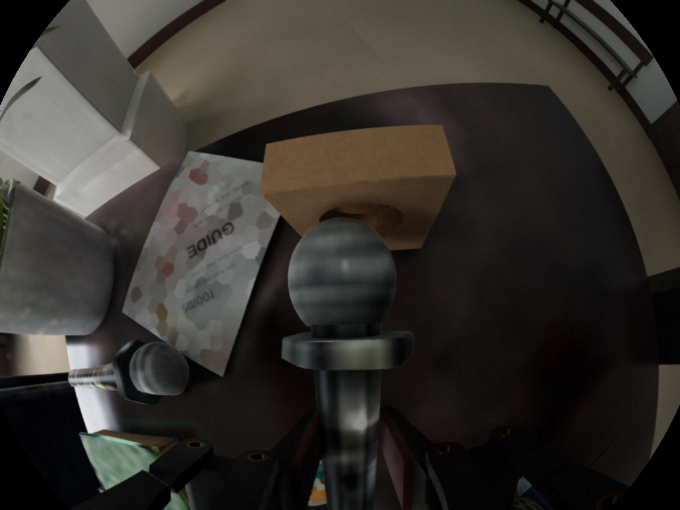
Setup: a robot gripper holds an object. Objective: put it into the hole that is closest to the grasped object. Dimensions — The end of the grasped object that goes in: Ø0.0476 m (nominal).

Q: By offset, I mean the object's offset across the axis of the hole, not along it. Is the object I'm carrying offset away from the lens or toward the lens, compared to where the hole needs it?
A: It's offset toward the lens.

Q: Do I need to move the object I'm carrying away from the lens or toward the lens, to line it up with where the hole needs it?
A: I need to move it away from the lens.

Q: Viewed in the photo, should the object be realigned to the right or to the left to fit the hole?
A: Right

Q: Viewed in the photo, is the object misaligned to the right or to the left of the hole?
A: Left

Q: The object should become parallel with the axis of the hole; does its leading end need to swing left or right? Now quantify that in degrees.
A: 0°

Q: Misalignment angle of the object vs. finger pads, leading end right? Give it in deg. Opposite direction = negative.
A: 1

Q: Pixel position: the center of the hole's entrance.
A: (361, 221)

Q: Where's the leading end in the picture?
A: (340, 221)

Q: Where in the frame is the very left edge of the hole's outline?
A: (319, 223)

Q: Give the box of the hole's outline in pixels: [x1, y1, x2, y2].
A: [319, 202, 404, 235]

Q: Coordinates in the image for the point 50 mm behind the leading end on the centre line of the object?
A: (343, 316)

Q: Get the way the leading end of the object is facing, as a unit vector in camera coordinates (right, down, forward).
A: [-0.03, -0.97, 0.23]

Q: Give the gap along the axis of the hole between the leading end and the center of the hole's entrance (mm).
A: 5.3 mm

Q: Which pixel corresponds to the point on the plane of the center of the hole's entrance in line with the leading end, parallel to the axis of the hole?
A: (340, 212)
